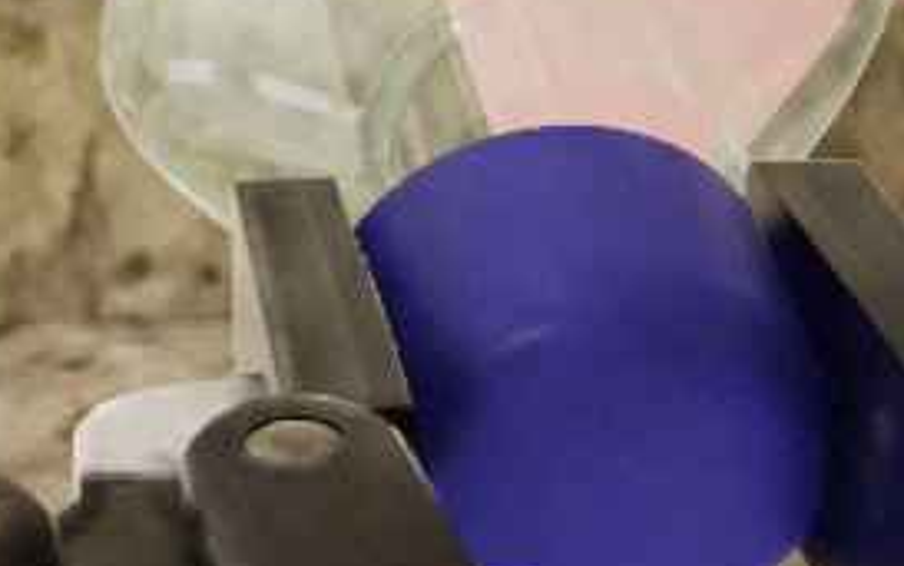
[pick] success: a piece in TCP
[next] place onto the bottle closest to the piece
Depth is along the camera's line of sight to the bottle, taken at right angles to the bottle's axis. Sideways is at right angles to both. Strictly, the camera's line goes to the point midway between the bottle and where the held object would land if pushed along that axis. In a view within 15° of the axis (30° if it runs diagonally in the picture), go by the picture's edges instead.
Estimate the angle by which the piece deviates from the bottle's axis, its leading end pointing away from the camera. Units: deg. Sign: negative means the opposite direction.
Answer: -10

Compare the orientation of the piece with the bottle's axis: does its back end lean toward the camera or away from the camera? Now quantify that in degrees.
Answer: 10° away
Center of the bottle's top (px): [588, 239]
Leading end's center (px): [544, 310]
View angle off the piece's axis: 39°
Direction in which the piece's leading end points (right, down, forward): [-0.02, -0.52, 0.85]
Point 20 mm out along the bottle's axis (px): [642, 372]
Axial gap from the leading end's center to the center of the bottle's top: 9 mm
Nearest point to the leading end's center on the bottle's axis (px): [610, 293]
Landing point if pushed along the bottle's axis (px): [525, 256]
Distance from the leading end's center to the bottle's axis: 5 mm
